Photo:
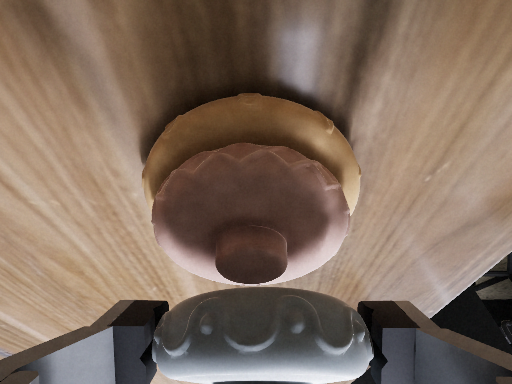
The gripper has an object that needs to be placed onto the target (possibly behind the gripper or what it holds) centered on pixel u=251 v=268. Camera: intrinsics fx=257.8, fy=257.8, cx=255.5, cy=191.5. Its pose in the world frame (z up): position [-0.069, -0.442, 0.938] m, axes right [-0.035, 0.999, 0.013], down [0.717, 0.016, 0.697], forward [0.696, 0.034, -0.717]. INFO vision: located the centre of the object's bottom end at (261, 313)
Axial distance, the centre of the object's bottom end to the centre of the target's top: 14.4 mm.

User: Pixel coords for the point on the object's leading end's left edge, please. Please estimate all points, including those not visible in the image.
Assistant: (175, 313)

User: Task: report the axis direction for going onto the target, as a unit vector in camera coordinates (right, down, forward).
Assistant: [-0.01, -0.70, 0.72]

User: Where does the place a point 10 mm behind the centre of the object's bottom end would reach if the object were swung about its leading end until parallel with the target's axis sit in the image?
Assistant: (262, 348)

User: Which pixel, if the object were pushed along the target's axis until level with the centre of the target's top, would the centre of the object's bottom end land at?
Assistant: (260, 271)

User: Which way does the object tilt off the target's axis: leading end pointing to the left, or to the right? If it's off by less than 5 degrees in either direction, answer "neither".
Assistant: neither

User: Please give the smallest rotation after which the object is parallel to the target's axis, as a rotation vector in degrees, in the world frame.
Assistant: [-1, -7, 0]

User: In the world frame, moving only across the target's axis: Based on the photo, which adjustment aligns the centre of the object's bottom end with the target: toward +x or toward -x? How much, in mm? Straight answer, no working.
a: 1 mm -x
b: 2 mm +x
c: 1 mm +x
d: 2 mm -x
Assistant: d

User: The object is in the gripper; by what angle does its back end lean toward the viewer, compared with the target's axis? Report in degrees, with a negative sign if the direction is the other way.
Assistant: -7.1

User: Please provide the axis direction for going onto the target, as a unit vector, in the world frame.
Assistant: [0.00, 0.00, -1.00]

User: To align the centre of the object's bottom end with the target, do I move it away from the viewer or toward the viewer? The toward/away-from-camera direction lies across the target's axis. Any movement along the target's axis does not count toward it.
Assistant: toward

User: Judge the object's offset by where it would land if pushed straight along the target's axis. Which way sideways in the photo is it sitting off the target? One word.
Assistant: right
